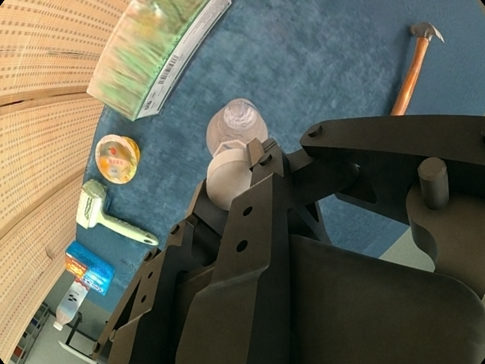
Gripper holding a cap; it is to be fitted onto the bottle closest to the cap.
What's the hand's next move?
Swing the cap's tail end 8° left and 7° toward the camera, pivoting on its leading end. Shift the cap 2.0 mm left and 3.9 mm toward the camera. Then push it straight on.
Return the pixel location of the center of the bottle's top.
(233, 159)
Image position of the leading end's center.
(235, 174)
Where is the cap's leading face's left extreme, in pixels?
(207, 172)
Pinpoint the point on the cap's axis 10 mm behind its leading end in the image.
(236, 184)
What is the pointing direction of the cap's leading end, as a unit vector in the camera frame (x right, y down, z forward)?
[-0.11, -0.55, 0.83]
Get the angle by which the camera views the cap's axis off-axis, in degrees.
32
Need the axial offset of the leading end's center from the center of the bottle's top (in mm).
12.6
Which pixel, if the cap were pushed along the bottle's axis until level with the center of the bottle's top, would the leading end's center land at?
(236, 166)
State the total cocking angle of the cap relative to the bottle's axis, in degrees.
11
